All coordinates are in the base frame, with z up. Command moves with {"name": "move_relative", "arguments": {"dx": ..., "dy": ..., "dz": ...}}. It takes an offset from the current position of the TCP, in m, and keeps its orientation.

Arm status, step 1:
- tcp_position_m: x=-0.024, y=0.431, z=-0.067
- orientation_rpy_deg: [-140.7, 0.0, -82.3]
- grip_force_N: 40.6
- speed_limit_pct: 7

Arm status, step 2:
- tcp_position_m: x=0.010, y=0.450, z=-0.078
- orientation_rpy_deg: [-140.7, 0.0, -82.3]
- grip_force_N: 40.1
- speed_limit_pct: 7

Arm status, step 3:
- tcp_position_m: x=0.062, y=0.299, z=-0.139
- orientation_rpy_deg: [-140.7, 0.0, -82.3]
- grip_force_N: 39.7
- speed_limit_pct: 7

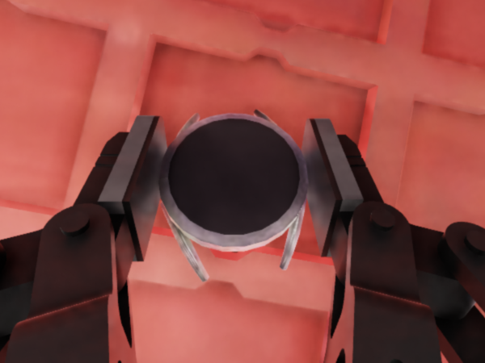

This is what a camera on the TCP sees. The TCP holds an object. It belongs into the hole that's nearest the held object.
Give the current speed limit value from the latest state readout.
7%
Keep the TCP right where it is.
{"name": "move_relative", "arguments": {"dx": 0.000, "dy": 0.000, "dz": 0.000}}
